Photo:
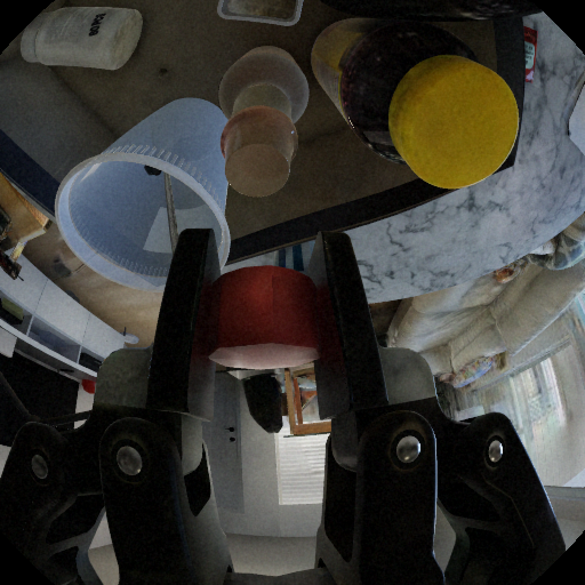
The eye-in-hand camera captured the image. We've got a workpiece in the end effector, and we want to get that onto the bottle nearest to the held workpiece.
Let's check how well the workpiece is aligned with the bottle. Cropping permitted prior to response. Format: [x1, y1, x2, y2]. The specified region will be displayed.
[120, 100, 420, 400]
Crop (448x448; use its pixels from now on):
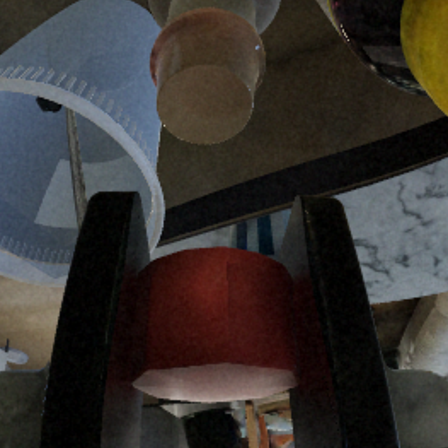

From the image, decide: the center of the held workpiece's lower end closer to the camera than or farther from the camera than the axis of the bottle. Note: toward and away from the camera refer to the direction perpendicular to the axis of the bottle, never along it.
Farther

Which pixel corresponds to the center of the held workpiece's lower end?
(213, 291)

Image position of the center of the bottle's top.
(204, 107)

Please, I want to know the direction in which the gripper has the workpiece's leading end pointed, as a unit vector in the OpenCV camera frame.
[-0.06, -0.89, 0.45]

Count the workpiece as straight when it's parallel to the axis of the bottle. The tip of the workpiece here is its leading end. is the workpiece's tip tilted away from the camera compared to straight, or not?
no

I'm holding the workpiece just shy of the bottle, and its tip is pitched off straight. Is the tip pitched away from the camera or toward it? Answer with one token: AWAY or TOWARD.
TOWARD

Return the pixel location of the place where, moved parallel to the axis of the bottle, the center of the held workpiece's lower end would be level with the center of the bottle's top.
(214, 152)

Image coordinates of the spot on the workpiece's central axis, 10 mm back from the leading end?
(214, 354)

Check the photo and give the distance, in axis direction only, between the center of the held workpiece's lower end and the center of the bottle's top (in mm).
33.2

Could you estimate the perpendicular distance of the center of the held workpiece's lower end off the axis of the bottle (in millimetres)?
11.2
